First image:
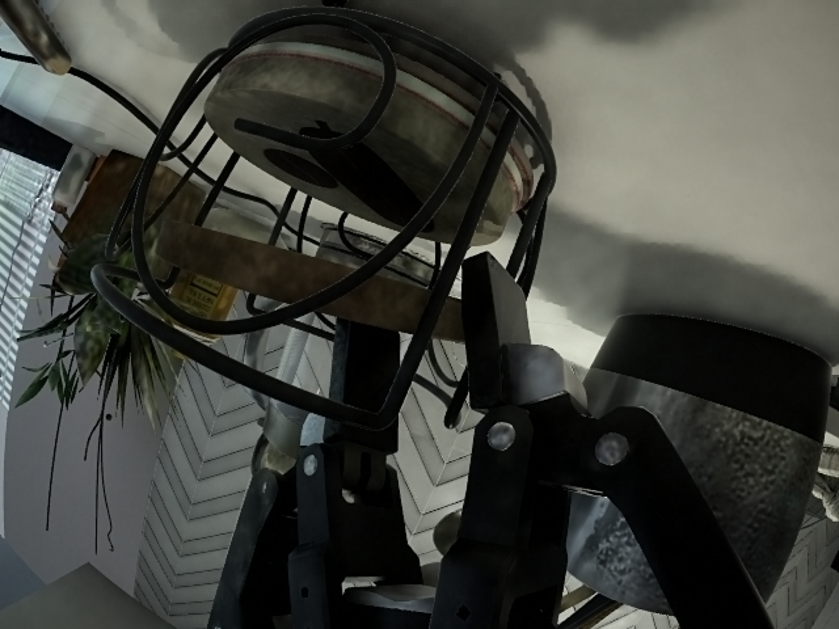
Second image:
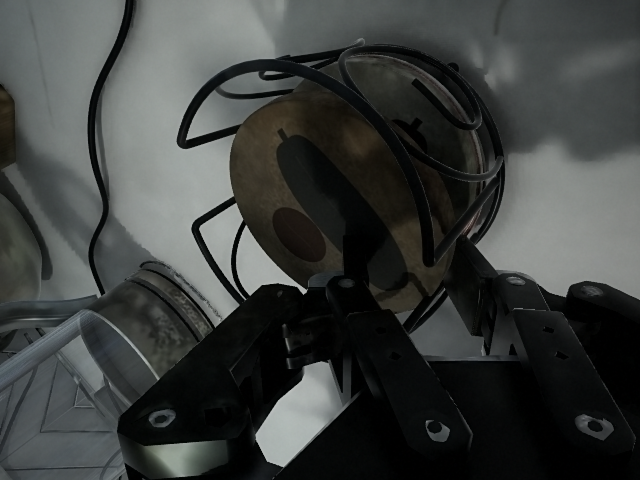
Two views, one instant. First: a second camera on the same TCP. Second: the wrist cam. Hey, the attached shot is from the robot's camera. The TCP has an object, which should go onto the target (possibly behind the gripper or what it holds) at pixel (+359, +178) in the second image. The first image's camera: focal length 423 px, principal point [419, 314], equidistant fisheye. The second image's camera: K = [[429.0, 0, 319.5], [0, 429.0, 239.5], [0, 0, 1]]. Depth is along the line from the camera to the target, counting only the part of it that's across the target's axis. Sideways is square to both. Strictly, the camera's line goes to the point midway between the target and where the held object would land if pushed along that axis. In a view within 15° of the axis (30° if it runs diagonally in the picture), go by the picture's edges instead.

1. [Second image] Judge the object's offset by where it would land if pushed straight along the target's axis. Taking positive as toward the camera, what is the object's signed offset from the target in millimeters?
+1.3 mm

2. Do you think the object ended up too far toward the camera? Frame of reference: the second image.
Yes

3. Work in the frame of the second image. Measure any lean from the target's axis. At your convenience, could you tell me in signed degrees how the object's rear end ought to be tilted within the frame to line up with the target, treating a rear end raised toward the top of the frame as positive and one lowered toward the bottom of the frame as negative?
+7°

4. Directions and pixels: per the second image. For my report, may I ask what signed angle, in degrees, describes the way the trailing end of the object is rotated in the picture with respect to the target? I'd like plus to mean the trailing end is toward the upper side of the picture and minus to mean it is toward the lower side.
-7°

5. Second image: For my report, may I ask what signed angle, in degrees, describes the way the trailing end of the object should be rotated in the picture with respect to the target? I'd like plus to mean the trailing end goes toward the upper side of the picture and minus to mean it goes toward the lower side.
+7°

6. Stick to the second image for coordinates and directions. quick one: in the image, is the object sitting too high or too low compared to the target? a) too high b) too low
b

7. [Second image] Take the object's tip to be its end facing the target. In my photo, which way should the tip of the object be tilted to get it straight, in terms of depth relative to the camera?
Away from the camera
